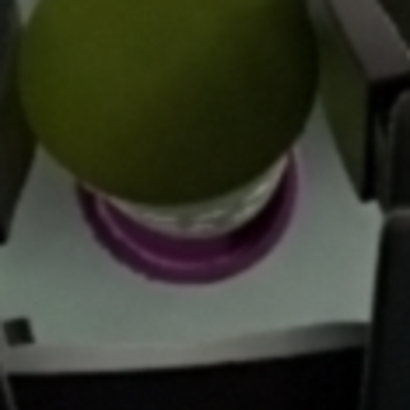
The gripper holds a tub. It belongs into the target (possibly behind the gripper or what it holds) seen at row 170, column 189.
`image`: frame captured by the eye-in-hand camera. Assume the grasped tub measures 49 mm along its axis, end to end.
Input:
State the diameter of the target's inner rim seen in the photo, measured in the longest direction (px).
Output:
195 px
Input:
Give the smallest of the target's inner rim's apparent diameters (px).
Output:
185 px
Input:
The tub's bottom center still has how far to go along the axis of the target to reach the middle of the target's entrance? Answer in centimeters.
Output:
Unclear from nearly end-on: roughly 0 to 1.1 cm. A look from the side would help.
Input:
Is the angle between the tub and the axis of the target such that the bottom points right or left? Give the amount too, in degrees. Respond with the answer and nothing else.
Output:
Right, 10 deg
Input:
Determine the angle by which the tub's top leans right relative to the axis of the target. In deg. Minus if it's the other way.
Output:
-10
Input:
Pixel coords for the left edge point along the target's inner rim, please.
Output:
[90, 166]
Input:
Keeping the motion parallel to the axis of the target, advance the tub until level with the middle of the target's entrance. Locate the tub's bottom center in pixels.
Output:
[188, 161]
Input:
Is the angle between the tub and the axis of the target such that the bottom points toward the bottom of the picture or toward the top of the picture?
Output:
Down
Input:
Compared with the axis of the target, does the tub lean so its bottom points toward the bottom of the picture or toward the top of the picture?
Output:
Down
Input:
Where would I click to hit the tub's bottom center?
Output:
[192, 154]
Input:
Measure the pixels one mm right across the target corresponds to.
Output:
4.6
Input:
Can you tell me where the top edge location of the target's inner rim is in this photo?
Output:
[189, 79]
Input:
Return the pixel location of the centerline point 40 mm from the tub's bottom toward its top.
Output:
[182, 79]
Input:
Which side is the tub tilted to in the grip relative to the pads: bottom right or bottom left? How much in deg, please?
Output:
0 deg
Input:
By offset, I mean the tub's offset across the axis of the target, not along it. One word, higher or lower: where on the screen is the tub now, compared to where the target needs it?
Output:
higher
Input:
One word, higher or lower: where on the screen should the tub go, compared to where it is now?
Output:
lower
